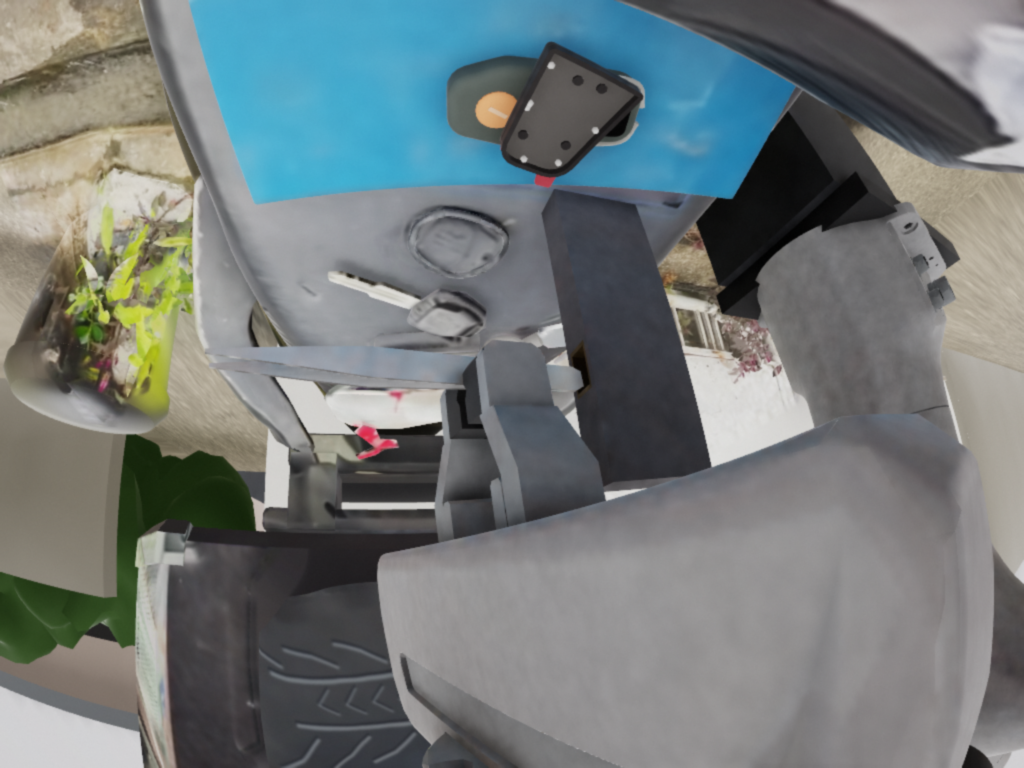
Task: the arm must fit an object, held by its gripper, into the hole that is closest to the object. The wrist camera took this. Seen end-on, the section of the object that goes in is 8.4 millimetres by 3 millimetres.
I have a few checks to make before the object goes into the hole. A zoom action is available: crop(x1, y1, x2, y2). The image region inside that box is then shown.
crop(520, 320, 640, 440)
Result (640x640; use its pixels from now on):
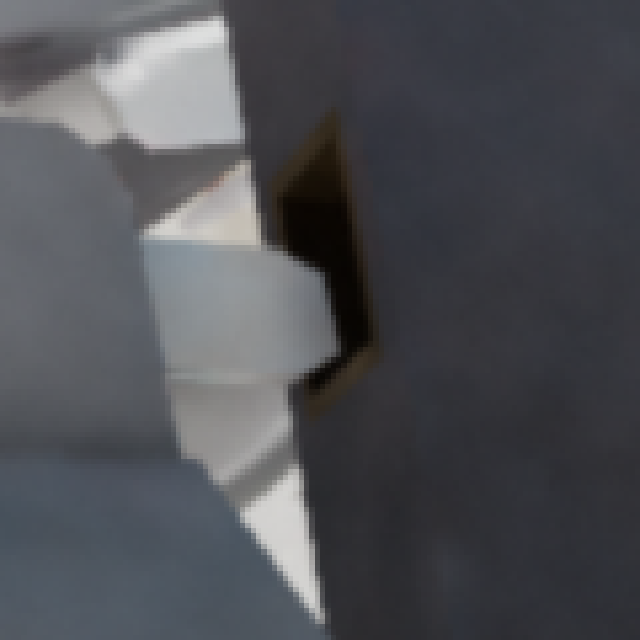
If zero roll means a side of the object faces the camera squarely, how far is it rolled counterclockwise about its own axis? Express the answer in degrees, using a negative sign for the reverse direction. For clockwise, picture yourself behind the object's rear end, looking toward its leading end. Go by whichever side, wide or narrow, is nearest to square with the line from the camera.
25.0
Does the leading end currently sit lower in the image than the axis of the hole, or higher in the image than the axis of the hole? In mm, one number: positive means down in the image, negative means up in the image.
3.3
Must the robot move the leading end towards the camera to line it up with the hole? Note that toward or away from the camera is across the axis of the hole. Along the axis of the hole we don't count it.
no
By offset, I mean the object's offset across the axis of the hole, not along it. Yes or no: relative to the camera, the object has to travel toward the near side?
No
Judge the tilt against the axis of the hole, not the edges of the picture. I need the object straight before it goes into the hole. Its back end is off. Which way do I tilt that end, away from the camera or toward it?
Away from the camera.
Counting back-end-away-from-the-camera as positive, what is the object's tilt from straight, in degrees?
-10.1 degrees
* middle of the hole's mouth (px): (323, 265)
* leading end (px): (323, 319)
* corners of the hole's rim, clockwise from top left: (334, 133), (372, 340), (312, 397), (278, 197)
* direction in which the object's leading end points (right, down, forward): [0.88, 0.05, 0.47]
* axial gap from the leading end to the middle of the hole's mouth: 2.3 mm
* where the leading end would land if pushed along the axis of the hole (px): (357, 321)
